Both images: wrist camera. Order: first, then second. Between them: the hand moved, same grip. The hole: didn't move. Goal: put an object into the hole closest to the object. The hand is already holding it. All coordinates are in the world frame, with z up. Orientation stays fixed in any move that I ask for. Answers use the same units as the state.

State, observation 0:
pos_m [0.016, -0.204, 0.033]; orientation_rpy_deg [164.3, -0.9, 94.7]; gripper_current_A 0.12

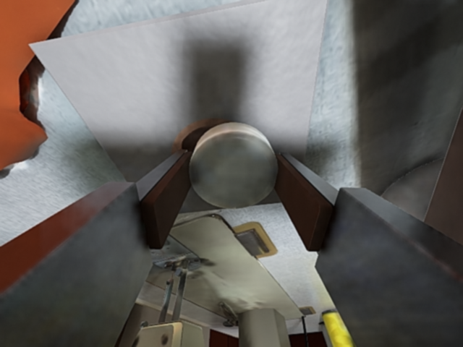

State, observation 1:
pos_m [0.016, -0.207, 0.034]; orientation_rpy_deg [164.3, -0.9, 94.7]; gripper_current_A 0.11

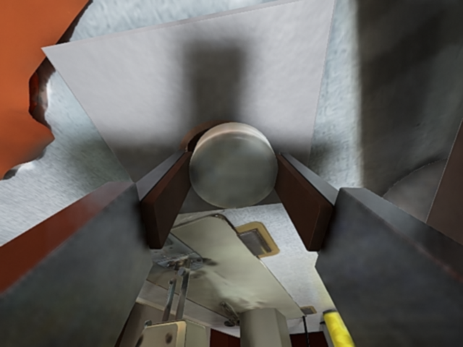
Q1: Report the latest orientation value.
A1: [164.3, -0.9, 94.7]

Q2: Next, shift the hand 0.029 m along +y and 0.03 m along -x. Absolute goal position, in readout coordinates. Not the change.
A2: [-0.014, -0.178, 0.034]

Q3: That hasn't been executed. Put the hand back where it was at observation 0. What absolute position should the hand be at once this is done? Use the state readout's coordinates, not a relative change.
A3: [0.016, -0.204, 0.033]
